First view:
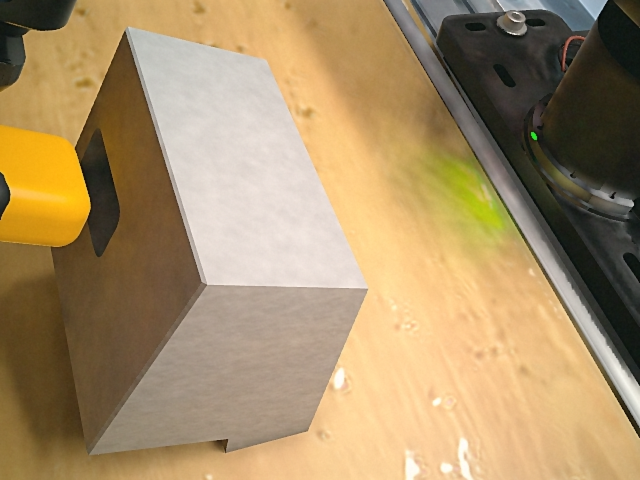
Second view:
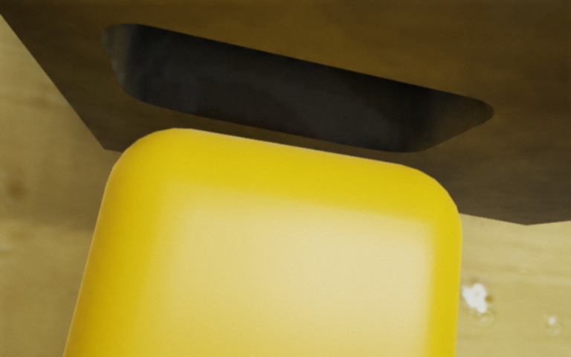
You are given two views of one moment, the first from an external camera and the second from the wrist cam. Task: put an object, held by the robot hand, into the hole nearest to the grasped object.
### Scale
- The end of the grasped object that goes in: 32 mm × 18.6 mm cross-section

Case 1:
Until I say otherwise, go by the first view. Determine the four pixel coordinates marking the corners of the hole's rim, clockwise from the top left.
(98,121), (122,216), (96,265), (76,171)
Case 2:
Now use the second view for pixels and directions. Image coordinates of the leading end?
(292,159)
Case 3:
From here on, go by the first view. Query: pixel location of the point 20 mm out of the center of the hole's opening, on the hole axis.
(18,184)
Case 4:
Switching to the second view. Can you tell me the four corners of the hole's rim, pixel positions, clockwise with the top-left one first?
(91,12), (516,107), (409,157), (126,102)
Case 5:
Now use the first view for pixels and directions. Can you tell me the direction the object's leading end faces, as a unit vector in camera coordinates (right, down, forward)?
[0.78, 0.11, 0.62]
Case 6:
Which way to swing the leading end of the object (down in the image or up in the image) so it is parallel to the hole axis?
up
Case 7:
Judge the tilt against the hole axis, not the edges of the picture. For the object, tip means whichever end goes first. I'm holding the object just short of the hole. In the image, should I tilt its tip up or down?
Up
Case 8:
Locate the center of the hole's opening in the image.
(97,192)
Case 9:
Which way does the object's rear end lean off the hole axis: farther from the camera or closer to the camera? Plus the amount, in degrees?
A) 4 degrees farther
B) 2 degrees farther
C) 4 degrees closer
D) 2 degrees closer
D
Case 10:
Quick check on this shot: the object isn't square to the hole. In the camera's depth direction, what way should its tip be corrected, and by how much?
Toward the camera, 2°
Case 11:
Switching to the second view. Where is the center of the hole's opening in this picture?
(292,104)
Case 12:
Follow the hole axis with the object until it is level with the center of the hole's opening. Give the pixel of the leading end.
(299,107)
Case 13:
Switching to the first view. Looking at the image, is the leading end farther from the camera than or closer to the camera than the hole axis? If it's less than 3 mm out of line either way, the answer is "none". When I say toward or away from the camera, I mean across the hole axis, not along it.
none
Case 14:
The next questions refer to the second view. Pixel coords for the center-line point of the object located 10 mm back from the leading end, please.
(275,265)
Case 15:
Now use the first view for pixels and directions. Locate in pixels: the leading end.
(78,193)
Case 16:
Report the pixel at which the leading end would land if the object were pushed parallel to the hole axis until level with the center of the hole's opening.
(97,195)
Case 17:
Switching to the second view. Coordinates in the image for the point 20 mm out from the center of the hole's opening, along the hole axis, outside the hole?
(259,319)
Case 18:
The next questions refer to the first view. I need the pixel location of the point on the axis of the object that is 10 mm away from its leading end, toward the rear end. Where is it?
(39,187)
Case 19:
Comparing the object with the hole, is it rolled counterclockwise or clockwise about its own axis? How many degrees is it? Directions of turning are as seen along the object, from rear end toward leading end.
counterclockwise, 7 degrees
